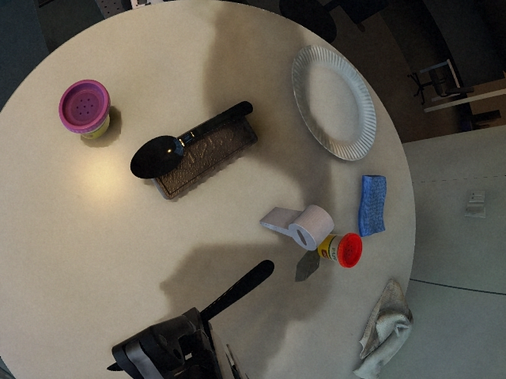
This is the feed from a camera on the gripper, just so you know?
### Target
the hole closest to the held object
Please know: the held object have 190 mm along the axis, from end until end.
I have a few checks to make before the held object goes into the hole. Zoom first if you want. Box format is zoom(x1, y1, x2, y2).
zoom(190, 170, 330, 310)
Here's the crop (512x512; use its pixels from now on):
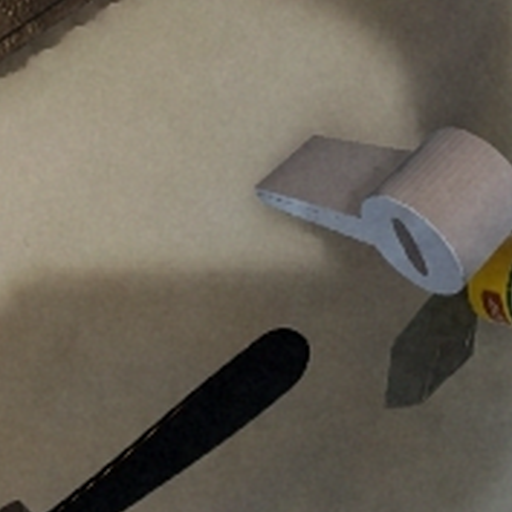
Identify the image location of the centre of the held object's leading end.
(305, 339)
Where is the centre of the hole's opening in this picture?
(410, 247)
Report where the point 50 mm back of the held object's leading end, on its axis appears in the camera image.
(149, 463)
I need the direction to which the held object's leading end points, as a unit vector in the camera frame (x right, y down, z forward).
[0.77, -0.52, 0.38]
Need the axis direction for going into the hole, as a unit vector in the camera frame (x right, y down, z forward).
[0.72, -0.57, 0.40]
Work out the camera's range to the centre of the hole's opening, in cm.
23.9 cm
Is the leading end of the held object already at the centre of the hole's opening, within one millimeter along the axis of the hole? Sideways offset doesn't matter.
No
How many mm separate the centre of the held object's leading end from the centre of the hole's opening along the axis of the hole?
42.9 mm
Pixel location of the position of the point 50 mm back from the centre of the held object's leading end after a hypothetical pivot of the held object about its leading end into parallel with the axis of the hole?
(159, 474)
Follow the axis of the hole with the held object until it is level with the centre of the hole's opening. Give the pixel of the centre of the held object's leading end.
(414, 231)
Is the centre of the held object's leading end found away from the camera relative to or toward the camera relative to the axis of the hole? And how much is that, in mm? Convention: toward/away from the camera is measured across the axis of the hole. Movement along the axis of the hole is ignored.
Toward, 9.4 mm
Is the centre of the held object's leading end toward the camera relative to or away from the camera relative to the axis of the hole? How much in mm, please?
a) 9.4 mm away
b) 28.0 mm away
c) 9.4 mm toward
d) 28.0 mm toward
c
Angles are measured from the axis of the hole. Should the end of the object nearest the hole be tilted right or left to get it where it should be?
left
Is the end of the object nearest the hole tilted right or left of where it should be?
right
